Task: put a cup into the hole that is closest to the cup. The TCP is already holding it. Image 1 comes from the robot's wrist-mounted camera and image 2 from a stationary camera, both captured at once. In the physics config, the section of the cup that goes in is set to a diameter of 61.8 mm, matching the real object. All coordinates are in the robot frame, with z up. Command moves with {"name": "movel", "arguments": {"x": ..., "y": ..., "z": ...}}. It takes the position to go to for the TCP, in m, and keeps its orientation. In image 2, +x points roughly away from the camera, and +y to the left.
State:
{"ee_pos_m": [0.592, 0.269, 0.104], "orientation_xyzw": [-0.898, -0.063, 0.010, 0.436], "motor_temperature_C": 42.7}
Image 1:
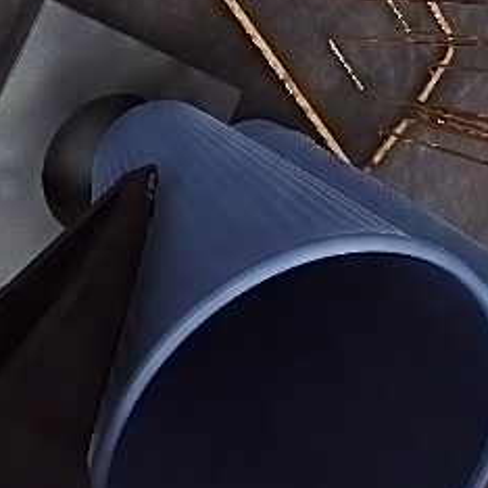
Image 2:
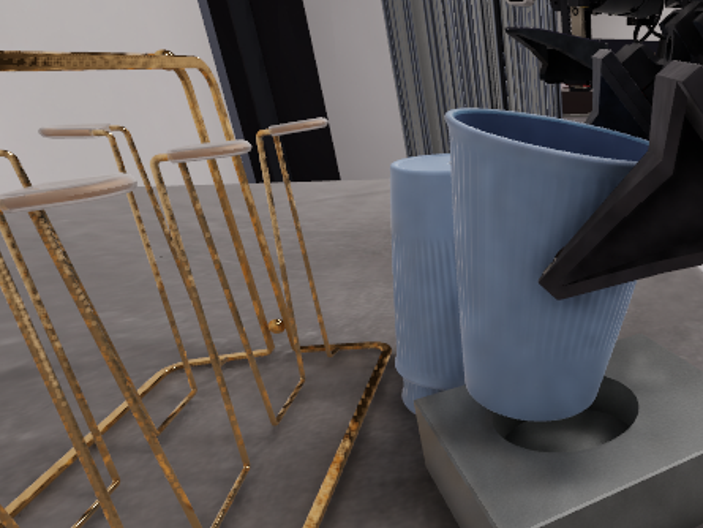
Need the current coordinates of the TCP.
[0.592, 0.269, 0.104]
